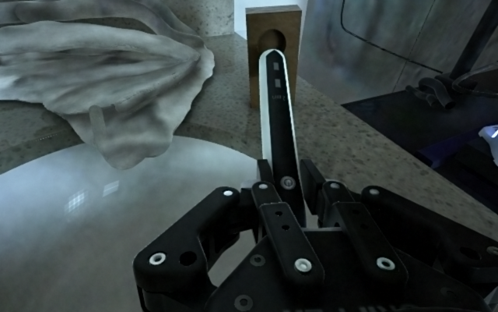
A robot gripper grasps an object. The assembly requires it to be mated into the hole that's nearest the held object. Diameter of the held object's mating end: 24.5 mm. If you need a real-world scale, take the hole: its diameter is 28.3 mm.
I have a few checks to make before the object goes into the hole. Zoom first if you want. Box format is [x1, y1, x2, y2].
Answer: [220, 0, 370, 150]
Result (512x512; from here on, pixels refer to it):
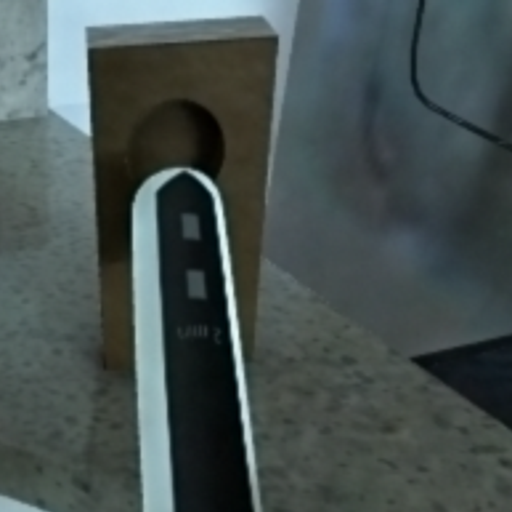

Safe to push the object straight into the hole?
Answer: Not yet. Swing the object's back end 6° right and 20° closer to the camera, pivoting on its leading end. Shift the object 3.2 mm right and 5.3 mm closer to the camera. Then guide it straight in.
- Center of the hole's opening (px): [175, 154]
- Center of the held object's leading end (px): [175, 202]
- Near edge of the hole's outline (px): [161, 102]
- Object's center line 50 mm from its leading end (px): [189, 350]
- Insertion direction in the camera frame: [-0.03, -0.67, 0.74]
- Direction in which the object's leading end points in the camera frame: [-0.03, -0.89, 0.46]
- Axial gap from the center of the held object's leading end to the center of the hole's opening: 19.2 mm
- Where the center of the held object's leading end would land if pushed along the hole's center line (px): [169, 176]
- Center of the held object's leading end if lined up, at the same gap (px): [182, 179]
